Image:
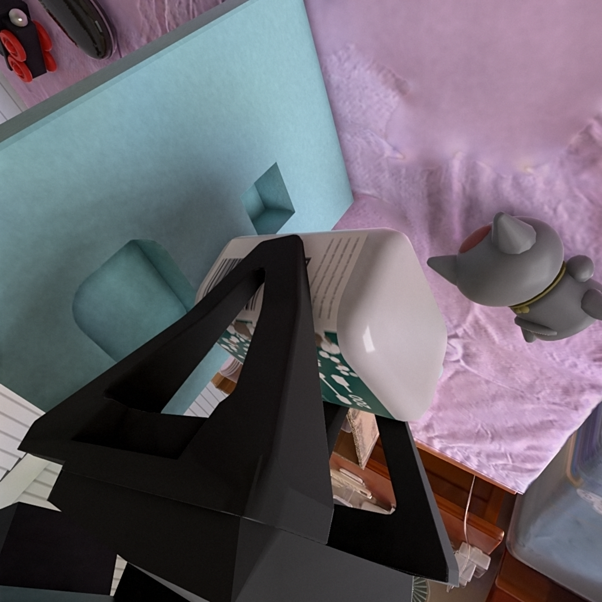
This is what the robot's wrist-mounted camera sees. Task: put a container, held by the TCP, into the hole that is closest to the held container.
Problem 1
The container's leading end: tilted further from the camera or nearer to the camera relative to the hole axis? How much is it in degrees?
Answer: Further, 5°

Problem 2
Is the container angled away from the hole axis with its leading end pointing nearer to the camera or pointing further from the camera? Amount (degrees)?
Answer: Further, 5°

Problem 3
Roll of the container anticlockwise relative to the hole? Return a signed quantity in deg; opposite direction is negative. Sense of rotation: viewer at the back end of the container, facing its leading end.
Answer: 9

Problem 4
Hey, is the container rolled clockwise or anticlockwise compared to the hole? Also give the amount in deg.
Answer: Anticlockwise, 9°

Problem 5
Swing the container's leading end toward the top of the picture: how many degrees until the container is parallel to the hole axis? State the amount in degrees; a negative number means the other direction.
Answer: 8

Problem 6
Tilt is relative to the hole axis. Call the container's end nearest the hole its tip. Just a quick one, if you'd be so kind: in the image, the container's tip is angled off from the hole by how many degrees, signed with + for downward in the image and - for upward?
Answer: +8°

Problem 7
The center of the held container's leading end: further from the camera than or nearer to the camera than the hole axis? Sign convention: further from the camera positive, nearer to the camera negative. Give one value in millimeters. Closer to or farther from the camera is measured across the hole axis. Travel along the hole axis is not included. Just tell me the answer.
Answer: 20

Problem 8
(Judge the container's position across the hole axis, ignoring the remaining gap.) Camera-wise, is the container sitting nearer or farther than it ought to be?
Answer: farther

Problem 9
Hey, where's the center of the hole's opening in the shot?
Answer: (156,322)

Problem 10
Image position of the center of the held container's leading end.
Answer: (262,316)

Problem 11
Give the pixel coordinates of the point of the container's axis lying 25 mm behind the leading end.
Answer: (314,322)

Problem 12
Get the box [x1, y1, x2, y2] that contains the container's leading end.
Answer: [194, 237, 311, 386]

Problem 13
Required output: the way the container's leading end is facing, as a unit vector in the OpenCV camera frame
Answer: [-0.79, -0.06, 0.62]

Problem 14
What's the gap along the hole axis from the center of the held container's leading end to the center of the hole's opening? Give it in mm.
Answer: 33 mm

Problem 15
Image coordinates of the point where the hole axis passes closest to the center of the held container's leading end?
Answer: (212,345)

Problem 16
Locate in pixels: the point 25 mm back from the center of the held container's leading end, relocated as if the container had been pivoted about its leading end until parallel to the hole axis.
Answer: (314,332)

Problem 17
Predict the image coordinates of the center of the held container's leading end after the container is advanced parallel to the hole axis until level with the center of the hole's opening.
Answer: (207,298)

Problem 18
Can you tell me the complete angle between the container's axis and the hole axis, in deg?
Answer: 9°
